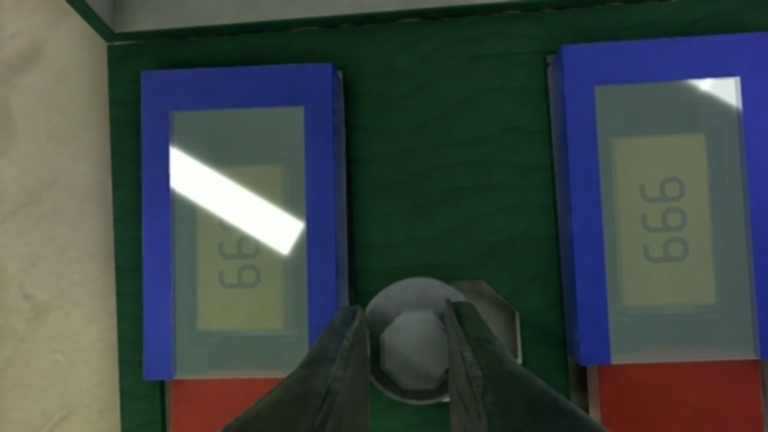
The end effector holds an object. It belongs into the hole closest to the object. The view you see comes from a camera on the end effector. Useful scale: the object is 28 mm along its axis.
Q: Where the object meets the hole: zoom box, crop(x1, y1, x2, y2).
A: crop(270, 132, 570, 432)
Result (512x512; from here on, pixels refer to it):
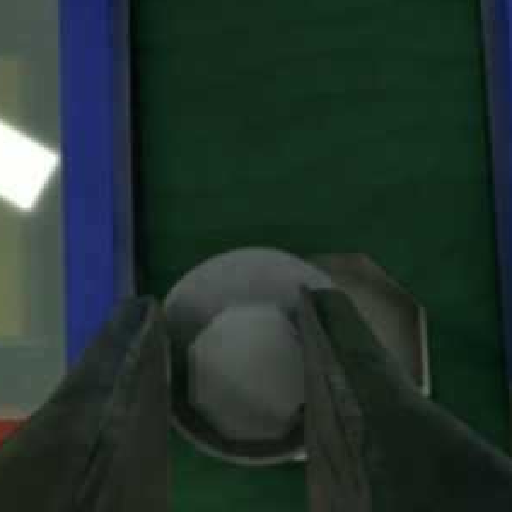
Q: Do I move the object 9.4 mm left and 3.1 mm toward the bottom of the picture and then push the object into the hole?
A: Not yet. That move goes the wrong way. Move the object 9.4 mm right and 3.1 mm toward the bottom of the picture. Then slide it straight in.
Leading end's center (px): (256, 346)
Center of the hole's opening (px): (325, 356)
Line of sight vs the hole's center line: 7°
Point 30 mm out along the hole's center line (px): (333, 386)
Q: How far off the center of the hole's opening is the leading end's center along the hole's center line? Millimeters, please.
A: Unclear from nearly end-on: about 13 to 33 mm. A look from the side would settle it.
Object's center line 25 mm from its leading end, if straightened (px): (251, 370)
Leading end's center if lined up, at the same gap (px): (329, 371)
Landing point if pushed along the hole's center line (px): (259, 334)
